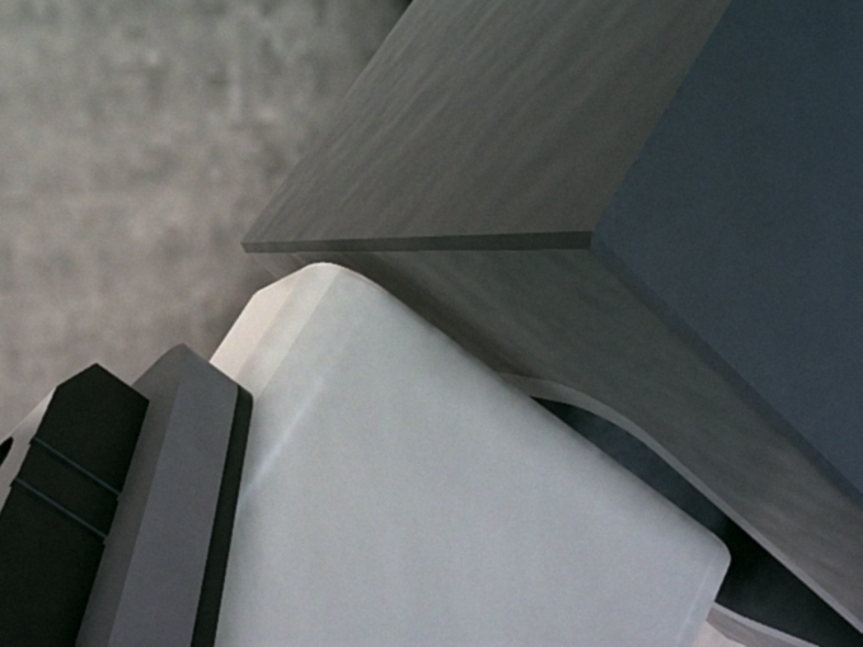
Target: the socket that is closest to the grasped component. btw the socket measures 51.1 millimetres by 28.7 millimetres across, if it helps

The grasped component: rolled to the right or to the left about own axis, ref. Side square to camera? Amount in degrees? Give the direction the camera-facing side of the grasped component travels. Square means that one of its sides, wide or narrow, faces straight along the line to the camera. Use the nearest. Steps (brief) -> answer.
Across its leading end, its midline runs from (284,273) to (666,551)
Square to the camera, that would run from (271,300) to (716,549)
So it's rolled about 24° to the right
Answer: 24° right

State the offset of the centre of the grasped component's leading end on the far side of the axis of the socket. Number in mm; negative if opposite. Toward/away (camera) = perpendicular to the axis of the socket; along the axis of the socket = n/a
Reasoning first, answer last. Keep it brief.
Leading end at (485,420), socket at (671,528)
Gap along the axis ≈ 2.4 mm
Pushed straight in, it lands at (497,400)
Its miss has a component of 22.9 px nearer to the camera
Scale that way ≈ 2.16 px/mm
Offset = 22.9 / 2.16 = 10.6 mm
Answer: -10.6

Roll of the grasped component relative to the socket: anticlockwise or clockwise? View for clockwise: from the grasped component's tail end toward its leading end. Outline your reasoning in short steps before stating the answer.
Across its leading end, its midline runs from (284,273) to (666,551)
Matched to the socket, that would run from (301,268) to (639,546)
So it's rolled about 10° anticlockwise
Answer: Anticlockwise

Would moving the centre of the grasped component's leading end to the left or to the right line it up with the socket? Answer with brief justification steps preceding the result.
Leading end at (485,420), socket at (671,528)
Gap along the axis ≈ 2.4 mm
Pushed straight in, it lands at (497,400)
Its miss has a component of 213.9 px to the left
Scale that way ≈ 10.16 px/mm
Offset = 213.9 / 10.16 = 21.1 mm
Answer: Right

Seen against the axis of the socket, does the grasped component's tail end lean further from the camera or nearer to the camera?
Nearer

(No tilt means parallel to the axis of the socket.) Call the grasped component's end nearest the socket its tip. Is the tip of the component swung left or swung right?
It's swung left.

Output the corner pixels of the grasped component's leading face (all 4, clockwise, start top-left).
(244,294), (334,247), (759,564), (591,542)

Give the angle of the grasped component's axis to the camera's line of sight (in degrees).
74

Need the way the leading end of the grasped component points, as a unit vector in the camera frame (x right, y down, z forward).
[0.50, -0.80, 0.34]
